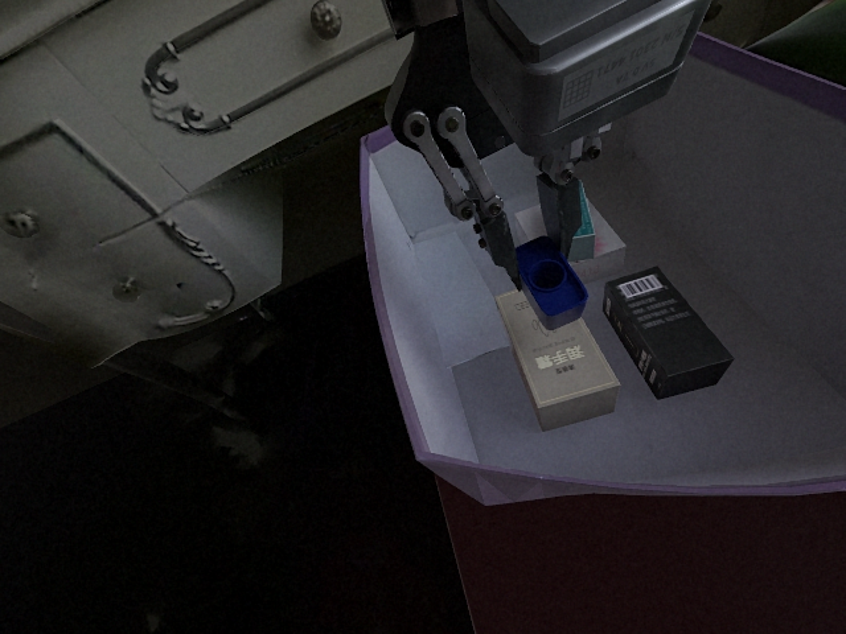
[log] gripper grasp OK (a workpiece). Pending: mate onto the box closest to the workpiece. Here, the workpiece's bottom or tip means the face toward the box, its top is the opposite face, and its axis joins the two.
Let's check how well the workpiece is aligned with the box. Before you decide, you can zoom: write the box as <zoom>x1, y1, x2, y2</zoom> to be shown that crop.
<zoom>450, 220, 680, 450</zoom>
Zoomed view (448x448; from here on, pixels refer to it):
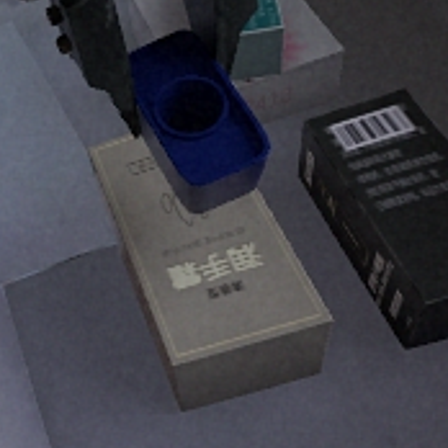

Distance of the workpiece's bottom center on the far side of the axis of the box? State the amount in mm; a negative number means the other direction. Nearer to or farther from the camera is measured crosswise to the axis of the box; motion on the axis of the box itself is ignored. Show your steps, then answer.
Bottom at (188, 143), box at (193, 220)
Gap along the axis ≈ 38.1 mm
Pushed straight on, it lands at (194, 210)
Its miss has a component of 10.2 px to the far side
Scale that way ≈ 2.4 px/mm
Offset = 10.2 / 2.4 = 4.2 mm
Final answer: 4.2

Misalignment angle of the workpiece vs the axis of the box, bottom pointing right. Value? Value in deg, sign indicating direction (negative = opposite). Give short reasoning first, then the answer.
Bottom at (188, 143)
20 mm back along its center line: (190, 111)
If it were straight, that would be at (184, 100)
The difference has a component of 4.2 px right
At about 3.7 px/mm, that's 4.2 / 3.7 = 1.1 mm
Its top leans asin(1.1 / 20) = 3° that way, so its bottom points left
Final answer: -3

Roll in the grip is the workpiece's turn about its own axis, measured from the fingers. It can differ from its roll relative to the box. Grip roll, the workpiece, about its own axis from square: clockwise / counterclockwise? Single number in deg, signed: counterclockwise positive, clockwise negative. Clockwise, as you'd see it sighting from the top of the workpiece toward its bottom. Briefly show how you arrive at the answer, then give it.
Across its bottom, its midline runs from (153, 159) to (224, 128)
Square in the fingers, that would run from (153, 159) to (224, 127)
So it's rolled about 0°
Final answer: 0

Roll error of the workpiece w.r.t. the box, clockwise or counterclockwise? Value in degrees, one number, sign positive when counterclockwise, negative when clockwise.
7

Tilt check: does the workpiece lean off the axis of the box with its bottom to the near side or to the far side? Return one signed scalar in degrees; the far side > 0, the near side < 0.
11

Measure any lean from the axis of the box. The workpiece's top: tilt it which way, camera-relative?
Away from the camera.
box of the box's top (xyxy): [87, 104, 332, 364]
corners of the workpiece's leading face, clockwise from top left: (121, 103), (188, 73), (264, 189), (189, 221)
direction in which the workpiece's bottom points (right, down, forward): [0.28, 0.41, 0.87]
